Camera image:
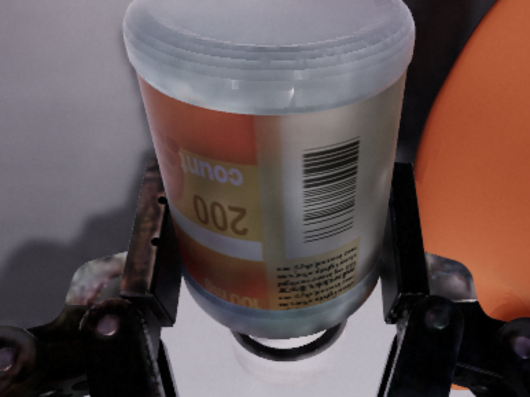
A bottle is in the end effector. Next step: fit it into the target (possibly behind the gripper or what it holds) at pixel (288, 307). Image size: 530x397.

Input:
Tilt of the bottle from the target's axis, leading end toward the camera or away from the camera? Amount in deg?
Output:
1 deg toward

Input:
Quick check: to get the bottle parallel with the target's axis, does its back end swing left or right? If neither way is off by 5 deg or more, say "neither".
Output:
neither

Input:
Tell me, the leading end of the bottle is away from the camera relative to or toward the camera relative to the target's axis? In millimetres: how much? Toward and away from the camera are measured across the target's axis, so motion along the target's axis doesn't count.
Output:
2.1 mm toward

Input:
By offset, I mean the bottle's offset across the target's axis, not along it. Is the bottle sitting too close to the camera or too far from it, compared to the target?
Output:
Too close
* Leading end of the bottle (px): (287, 306)
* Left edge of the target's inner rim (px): (231, 310)
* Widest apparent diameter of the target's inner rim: 111 px
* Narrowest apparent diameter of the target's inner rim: 90 px
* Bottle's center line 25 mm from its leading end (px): (284, 251)
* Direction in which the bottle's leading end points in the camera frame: [-0.05, 0.75, 0.65]
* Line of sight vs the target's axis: 37 deg
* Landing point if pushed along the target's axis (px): (287, 313)
